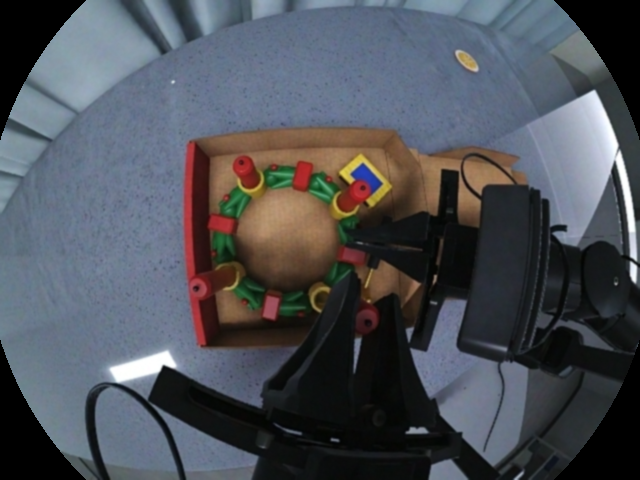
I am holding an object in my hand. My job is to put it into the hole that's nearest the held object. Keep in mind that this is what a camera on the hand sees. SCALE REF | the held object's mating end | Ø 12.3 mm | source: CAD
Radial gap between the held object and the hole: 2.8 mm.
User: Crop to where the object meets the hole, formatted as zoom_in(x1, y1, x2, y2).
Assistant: zoom_in(290, 240, 390, 340)
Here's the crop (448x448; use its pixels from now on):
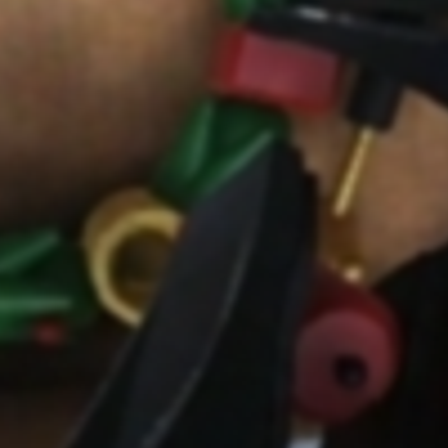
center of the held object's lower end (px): (207,241)
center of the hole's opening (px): (153,268)
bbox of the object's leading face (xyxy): [172, 206, 242, 275]
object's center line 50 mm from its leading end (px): (289,316)
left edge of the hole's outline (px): (105,269)
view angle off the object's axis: 16 degrees
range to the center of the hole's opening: 20.3 cm
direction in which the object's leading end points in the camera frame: [-0.14, 0.04, 0.99]
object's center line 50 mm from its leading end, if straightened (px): (282,314)
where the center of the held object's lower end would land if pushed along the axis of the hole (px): (183,217)

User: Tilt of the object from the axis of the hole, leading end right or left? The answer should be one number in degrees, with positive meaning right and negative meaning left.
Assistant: -1

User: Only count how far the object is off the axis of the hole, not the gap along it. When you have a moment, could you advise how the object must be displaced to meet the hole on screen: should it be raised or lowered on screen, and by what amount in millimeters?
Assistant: Lowered, 9.9 mm

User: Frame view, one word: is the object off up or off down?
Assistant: up
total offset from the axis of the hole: 0.0114 m
